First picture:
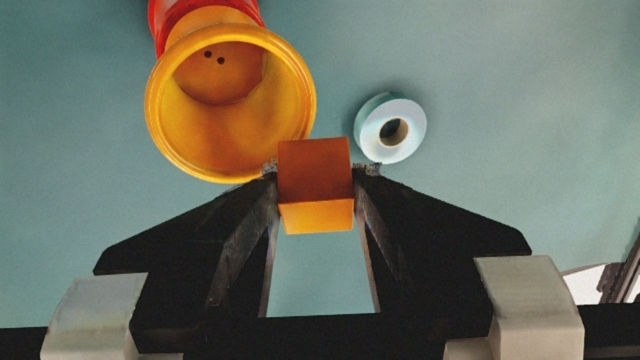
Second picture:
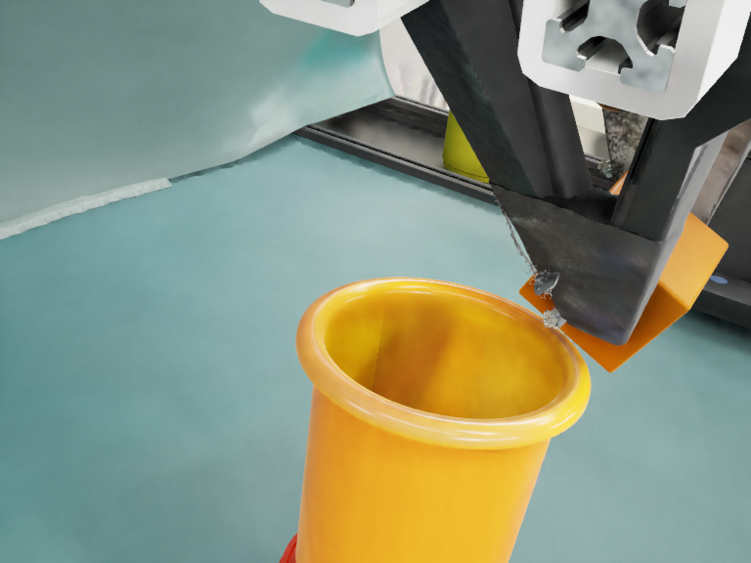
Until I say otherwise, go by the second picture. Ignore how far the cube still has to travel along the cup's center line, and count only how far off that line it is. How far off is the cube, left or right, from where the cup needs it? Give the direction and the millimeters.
26.0 mm right
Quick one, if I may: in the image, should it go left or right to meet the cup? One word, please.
left
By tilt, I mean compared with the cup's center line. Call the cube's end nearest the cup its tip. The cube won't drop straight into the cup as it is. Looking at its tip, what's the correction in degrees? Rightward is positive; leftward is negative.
+20.1°
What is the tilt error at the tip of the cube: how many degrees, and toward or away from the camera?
21.5° away from the camera
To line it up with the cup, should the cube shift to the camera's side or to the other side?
the camera's side
